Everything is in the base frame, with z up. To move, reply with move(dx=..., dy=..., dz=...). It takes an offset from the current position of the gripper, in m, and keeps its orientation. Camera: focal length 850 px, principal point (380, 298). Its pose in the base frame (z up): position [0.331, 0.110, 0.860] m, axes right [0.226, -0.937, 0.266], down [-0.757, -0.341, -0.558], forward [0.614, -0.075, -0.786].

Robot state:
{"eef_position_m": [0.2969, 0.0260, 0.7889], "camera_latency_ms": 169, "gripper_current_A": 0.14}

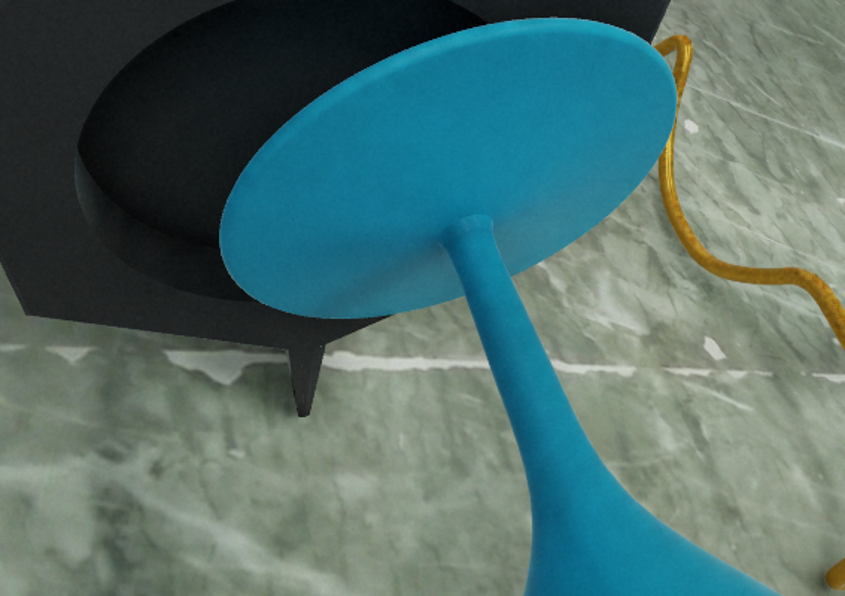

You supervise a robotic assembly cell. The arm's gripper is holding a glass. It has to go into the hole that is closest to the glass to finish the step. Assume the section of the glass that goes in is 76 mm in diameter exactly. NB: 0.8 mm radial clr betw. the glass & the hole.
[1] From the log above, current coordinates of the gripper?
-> [0.2969, 0.0260, 0.7889]

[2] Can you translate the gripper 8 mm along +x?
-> move(dx=0.0080, dy=0.0000, dz=0.0000)

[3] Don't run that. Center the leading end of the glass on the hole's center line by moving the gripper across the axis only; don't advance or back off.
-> move(dx=-0.0084, dy=0.0165, dz=-0.0089)
